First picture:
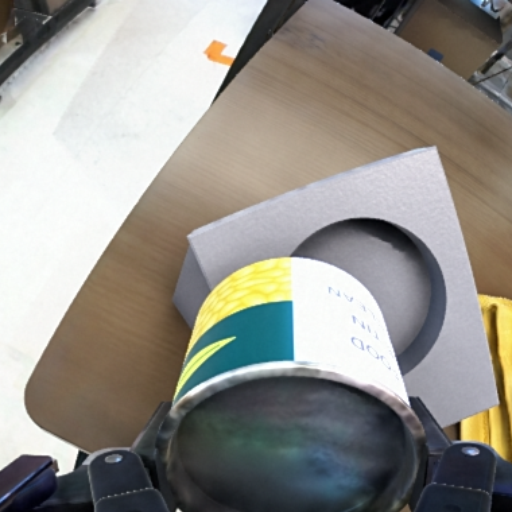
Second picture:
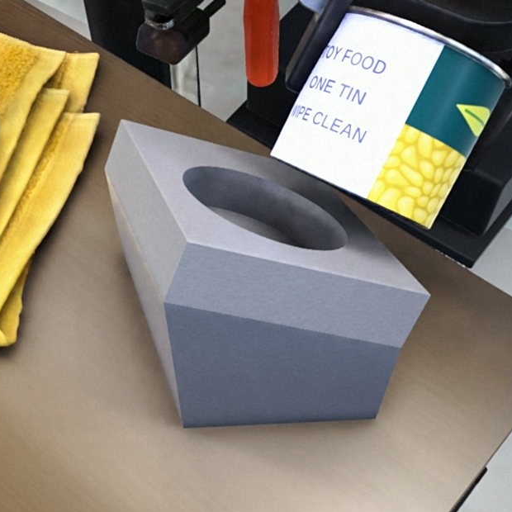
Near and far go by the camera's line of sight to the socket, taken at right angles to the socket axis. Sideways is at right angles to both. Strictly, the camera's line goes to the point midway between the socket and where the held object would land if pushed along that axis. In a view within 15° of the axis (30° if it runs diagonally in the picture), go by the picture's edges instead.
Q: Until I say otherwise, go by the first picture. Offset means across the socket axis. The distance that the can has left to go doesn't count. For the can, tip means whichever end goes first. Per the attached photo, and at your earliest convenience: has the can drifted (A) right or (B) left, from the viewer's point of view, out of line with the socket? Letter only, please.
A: B

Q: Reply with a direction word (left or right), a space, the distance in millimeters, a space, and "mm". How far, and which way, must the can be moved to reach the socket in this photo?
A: right 28.1 mm

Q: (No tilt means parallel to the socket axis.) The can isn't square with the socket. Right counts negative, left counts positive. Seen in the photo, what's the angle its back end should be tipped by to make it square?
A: -11°

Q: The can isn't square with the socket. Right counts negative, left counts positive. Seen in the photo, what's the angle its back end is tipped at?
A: 11°

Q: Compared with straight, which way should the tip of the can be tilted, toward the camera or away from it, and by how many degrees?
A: Away from the camera, 11°

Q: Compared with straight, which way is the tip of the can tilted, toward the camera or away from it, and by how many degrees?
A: Toward the camera, 11°

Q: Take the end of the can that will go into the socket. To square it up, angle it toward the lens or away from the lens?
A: Away from the lens
